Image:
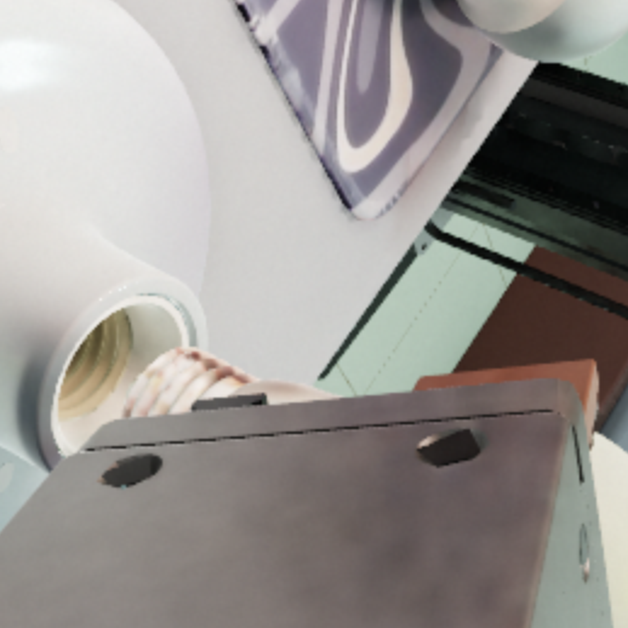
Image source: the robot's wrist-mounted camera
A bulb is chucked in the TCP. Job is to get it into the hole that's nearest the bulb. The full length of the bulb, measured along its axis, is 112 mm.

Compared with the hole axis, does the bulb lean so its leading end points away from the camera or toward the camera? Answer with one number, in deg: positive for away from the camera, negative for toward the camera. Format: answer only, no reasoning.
-1
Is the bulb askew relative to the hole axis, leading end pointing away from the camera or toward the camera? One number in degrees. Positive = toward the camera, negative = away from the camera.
+1
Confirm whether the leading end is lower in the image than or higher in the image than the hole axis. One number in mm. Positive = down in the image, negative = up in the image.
0.0
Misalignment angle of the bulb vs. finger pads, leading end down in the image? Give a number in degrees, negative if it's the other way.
-20
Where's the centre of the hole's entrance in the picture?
[128, 386]
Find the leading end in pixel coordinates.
[138, 392]
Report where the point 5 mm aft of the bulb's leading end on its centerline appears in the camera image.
[157, 402]
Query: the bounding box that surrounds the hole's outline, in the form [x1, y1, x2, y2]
[53, 294, 196, 474]
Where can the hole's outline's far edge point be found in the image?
[177, 414]
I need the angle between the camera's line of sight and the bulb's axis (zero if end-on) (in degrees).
54
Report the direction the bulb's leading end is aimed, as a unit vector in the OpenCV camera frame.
[-0.74, -0.40, 0.55]
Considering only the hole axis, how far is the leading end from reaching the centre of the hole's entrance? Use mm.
2.8 mm
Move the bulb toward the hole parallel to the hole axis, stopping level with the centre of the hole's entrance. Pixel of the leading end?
[128, 386]
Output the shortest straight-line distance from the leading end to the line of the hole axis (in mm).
0.2
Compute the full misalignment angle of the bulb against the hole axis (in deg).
1
